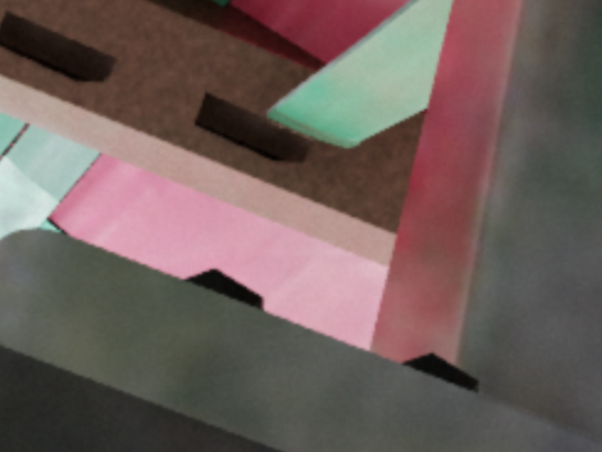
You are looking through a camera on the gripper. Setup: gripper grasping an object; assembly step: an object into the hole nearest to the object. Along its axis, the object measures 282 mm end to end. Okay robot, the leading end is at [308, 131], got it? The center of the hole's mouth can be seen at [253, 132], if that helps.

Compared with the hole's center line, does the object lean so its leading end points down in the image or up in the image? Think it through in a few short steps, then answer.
Leading end at [308, 131]
50 mm back along its center line: [350, 105]
If it were straight, that would be at [370, 86]
The difference has a component of 19.8 px down in the image
At about 6.49 px/mm, that's 19.8 / 6.49 = 3.1 mm
Its back end leans asin(3.1 / 50) = 4° that way, so its leading end points up in the image
So: Up
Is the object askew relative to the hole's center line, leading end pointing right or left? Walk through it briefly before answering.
Leading end at [308, 131]
50 mm back along its center line: [350, 105]
If it were straight, that would be at [370, 86]
The difference has a component of 19.9 px left
At about 6.4 px/mm, that's 19.9 / 6.4 = 3.1 mm
Its back end leans asin(3.1 / 50) = 4° that way, so its leading end points right
So: Right
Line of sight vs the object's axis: 9°
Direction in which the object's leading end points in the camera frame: [-0.26, 0.22, 0.94]
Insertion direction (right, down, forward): [-0.32, 0.27, 0.91]
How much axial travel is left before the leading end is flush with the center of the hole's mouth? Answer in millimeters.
Can't tell exactly from nearly end-on: probably 1 to 42 mm. A look from the side would help.
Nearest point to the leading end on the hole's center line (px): [260, 127]
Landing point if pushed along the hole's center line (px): [300, 136]
